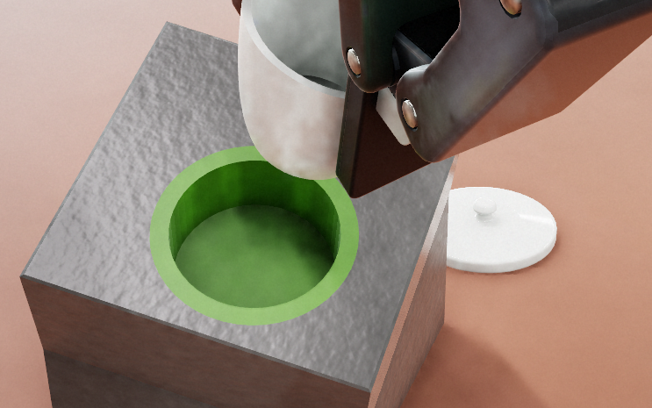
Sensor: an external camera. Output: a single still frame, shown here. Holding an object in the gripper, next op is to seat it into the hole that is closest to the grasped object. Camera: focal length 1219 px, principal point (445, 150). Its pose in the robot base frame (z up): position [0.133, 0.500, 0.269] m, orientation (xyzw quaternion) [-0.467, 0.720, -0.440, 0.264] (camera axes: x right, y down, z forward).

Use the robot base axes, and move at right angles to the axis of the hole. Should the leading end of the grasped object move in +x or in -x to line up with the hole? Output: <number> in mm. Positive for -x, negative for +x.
0
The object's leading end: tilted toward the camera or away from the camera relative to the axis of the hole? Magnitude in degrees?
Toward, 6°
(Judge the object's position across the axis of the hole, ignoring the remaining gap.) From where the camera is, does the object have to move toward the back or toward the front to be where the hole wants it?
front
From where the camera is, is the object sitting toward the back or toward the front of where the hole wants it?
back
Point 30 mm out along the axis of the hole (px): (256, 164)
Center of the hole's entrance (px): (255, 231)
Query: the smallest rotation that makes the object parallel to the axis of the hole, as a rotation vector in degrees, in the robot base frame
[-11, -2, -5]
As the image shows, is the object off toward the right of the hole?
Yes
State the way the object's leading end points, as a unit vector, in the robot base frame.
[0.43, 0.11, -0.90]
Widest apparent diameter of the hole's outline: 172 px
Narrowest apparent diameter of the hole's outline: 147 px
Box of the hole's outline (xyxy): [168, 160, 340, 308]
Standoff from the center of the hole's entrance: 36 mm
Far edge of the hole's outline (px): (259, 160)
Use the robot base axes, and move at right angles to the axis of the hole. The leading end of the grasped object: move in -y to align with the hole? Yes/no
No
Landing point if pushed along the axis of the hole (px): (302, 216)
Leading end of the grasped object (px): (307, 133)
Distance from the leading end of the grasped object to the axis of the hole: 12 mm
